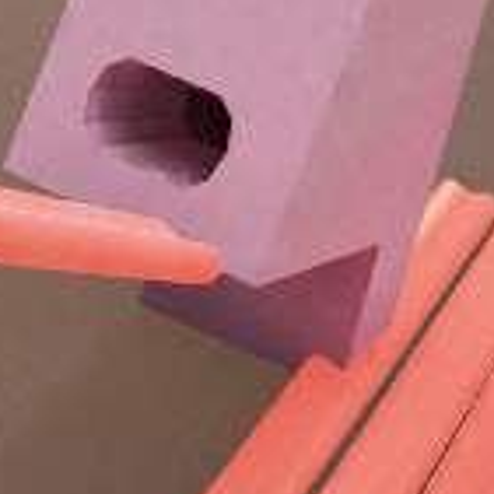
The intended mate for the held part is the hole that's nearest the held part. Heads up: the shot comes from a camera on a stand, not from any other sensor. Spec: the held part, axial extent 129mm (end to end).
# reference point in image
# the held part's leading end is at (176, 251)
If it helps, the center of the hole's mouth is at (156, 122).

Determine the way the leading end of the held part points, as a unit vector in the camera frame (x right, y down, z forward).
[0.41, 0.12, 0.91]
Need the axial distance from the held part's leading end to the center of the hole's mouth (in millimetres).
5.0 mm
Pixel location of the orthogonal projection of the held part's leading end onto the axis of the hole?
(134, 124)
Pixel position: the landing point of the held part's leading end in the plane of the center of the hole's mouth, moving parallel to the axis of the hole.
(197, 245)
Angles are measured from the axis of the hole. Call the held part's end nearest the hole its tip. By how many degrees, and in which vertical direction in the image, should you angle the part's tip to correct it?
6° up
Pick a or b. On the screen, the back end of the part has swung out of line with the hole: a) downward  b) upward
b
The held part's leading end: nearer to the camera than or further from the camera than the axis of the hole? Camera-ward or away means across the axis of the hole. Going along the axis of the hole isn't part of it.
Nearer
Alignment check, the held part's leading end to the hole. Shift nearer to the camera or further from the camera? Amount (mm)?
Further, 1.4 mm
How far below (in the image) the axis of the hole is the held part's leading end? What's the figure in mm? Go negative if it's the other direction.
8.9
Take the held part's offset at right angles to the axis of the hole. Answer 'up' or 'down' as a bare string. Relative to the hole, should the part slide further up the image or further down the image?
up
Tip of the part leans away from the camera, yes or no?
Yes
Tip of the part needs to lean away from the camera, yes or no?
No
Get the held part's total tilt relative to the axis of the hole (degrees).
7 degrees
